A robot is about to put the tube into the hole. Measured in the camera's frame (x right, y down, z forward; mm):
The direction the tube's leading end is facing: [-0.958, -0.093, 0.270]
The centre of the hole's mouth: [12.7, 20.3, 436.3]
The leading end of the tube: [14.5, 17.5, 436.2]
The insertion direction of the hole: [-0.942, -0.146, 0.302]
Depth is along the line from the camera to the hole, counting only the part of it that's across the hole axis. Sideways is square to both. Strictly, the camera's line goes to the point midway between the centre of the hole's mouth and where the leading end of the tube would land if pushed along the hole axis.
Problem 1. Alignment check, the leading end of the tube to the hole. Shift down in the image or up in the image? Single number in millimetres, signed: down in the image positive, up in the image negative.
3.1
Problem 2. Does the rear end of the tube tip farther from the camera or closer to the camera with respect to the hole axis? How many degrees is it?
farther, 2°
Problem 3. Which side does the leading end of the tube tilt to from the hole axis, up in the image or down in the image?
down
